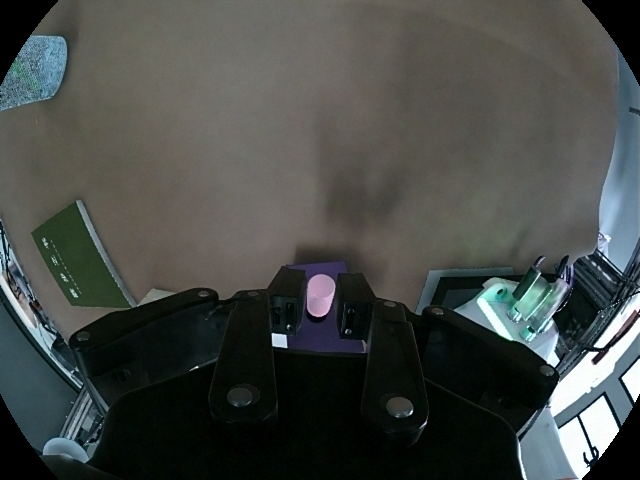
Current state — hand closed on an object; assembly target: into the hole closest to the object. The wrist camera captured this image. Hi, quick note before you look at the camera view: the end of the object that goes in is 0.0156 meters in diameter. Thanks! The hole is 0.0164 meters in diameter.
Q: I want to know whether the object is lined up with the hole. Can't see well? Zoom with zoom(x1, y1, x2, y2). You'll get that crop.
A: zoom(270, 250, 370, 350)
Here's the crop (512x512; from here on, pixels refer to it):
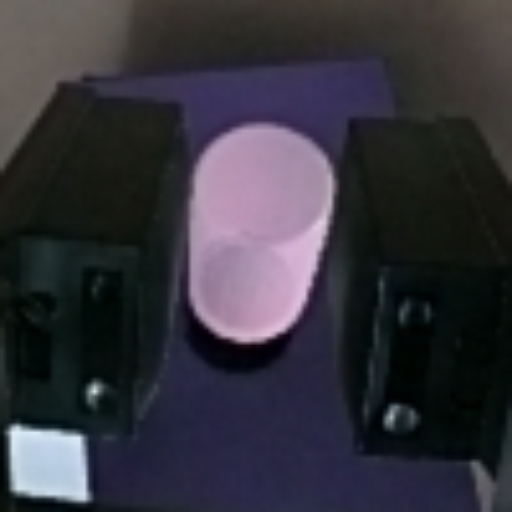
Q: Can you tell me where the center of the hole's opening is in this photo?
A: (238, 320)
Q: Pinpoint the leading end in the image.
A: (247, 286)
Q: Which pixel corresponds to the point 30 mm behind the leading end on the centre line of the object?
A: (262, 193)
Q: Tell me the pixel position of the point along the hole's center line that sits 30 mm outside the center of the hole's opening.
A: (250, 242)
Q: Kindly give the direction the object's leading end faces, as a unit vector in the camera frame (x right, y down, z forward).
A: [-0.06, 0.58, 0.81]
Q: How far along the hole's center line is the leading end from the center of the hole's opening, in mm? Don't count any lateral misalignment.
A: 20.9 mm
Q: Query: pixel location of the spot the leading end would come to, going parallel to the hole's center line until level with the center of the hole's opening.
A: (239, 336)
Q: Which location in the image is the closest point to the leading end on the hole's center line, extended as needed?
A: (246, 268)
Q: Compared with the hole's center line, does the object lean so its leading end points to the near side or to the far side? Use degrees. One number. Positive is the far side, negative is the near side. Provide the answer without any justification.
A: 1
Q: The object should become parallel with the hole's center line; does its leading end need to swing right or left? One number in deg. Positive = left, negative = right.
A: 0
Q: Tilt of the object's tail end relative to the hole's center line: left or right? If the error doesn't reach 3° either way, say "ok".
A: ok
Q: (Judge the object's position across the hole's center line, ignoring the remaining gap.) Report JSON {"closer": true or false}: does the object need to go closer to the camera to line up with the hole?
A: {"closer": false}
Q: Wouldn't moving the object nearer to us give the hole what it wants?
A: No
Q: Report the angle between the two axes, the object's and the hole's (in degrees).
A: 1°
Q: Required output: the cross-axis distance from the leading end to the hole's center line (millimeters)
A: 2.5 mm
